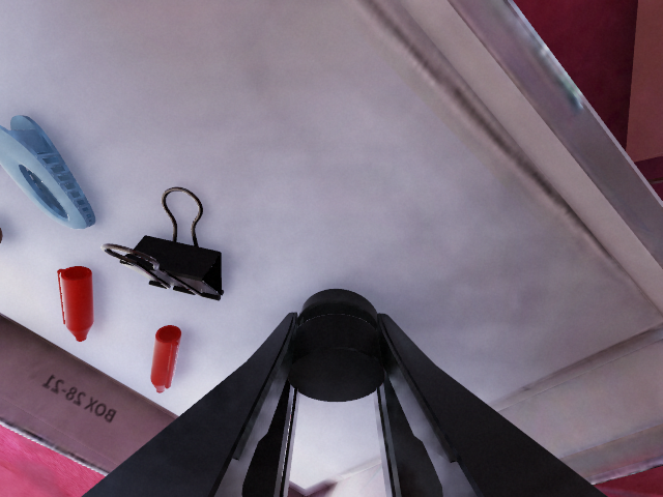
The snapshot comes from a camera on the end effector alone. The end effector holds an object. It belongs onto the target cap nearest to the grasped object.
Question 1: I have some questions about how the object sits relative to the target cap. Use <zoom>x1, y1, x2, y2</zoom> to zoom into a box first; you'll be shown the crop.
<zoom>270, 240, 420, 390</zoom>
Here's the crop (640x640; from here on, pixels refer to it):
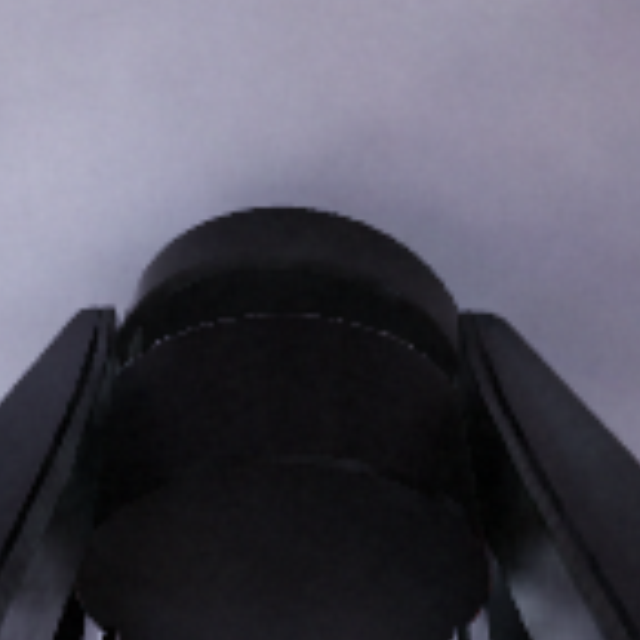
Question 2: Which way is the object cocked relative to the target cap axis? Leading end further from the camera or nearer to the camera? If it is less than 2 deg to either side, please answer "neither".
Nearer
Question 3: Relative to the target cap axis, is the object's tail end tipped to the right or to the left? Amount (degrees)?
Right, 8.3 deg
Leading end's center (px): (281, 438)
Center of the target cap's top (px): (285, 402)
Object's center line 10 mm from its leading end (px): (282, 550)
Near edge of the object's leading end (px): (305, 311)
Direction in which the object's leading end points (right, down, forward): [0.00, -0.56, 0.83]
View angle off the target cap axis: 44.2 deg
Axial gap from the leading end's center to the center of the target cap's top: 3.9 mm
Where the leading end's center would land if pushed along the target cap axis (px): (286, 405)
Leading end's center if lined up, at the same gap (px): (280, 436)
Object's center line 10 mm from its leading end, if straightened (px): (265, 537)
